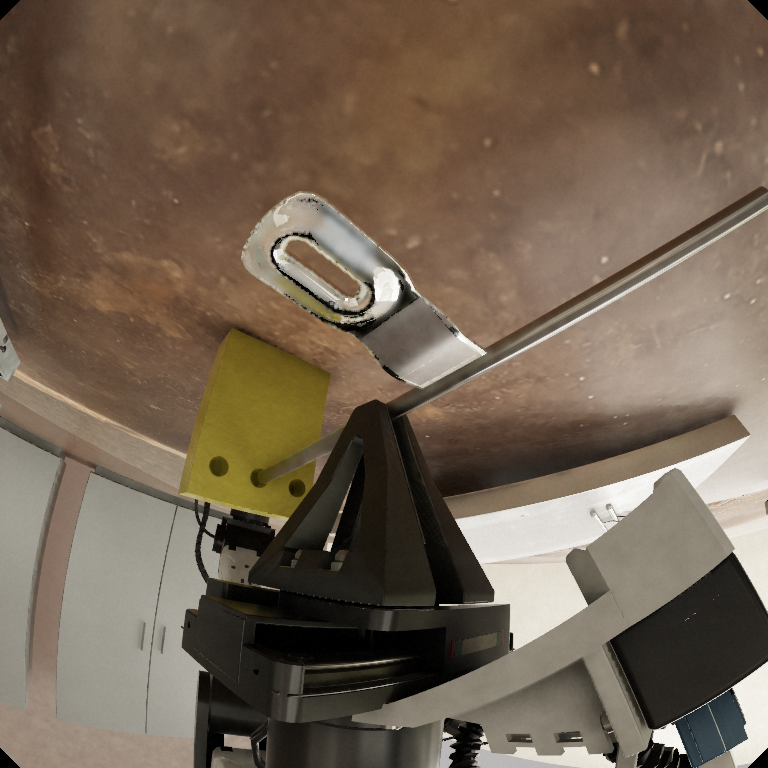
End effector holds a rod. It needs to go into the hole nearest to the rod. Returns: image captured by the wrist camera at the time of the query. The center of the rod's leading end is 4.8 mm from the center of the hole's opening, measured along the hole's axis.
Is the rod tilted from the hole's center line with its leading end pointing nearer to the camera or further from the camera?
Nearer

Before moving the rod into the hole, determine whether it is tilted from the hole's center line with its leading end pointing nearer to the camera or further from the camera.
Nearer

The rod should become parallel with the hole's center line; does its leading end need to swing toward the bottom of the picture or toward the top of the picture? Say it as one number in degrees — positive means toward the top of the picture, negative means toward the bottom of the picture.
8

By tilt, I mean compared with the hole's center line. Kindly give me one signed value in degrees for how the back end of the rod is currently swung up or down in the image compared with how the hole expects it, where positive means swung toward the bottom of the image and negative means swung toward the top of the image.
-8°
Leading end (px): (262, 477)
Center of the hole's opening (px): (259, 478)
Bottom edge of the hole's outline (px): (261, 487)
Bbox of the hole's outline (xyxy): [250, 468, 268, 487]
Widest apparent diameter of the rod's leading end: 13 px
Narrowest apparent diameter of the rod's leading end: 10 px
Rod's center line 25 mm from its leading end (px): (285, 465)
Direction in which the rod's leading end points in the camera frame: [-0.73, 0.43, 0.53]
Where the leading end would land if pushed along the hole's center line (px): (259, 478)
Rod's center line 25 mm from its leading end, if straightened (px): (280, 474)
